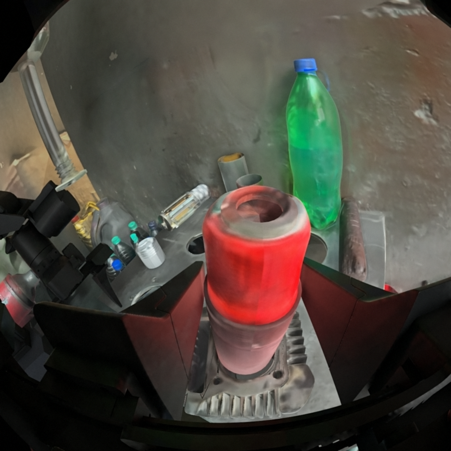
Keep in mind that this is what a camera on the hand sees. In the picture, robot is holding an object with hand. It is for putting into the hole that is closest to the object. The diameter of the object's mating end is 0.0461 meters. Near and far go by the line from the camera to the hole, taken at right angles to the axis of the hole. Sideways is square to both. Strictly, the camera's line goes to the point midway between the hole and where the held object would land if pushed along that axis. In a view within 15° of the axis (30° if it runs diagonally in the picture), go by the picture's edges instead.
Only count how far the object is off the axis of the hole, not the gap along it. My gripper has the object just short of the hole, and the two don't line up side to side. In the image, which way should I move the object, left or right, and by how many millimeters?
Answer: Left, 1.3 mm
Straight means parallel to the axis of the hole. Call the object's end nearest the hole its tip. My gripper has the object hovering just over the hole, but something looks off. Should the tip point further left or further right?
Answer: Further right.
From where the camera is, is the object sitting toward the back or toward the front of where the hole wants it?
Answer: back
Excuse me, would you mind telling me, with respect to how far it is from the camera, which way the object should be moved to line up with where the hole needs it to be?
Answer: Nearer the camera
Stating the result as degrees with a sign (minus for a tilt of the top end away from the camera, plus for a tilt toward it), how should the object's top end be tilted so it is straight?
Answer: -7°
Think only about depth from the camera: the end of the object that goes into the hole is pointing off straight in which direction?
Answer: Away from the camera
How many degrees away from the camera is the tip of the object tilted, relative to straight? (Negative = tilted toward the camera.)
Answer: 7°
